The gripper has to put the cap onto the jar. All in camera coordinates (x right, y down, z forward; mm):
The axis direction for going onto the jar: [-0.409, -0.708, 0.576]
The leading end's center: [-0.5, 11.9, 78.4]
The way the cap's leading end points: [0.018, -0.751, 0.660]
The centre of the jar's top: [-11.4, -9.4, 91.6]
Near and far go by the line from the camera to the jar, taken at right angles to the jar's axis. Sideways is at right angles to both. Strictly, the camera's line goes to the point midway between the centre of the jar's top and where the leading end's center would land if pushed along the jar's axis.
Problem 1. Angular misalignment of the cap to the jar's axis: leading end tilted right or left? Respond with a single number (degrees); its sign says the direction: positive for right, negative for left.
24
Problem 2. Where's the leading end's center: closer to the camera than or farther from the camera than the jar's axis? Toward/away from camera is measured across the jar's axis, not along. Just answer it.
Farther
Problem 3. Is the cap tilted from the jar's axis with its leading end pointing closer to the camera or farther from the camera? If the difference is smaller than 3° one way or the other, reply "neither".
Farther
